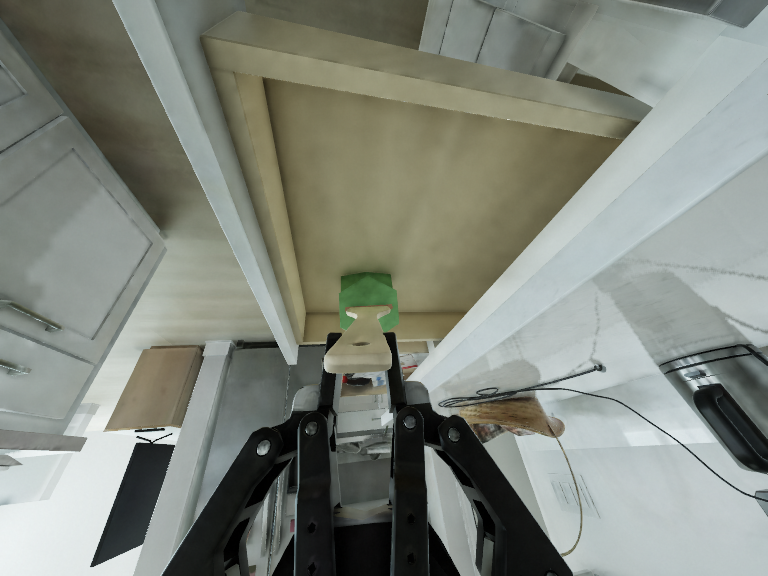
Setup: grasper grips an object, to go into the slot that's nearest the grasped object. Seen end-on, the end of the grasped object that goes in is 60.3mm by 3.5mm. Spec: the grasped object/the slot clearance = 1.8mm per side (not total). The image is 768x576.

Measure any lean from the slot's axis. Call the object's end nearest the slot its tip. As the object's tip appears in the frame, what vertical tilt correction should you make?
Tip tilted down
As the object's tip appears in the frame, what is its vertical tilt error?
Tip tilted up
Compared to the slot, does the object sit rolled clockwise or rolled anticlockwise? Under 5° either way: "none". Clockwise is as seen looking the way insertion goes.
none
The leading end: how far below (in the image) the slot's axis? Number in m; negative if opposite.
-0.0003
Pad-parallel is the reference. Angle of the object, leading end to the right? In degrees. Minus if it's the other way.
1
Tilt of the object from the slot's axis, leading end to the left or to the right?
right
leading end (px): (369, 307)
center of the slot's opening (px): (369, 308)
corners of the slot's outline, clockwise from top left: (349, 307), (388, 304), (388, 309), (349, 311)
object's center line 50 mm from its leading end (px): (368, 310)
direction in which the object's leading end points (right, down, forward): [-0.05, 0.01, 1.00]
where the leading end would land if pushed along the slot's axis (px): (368, 307)
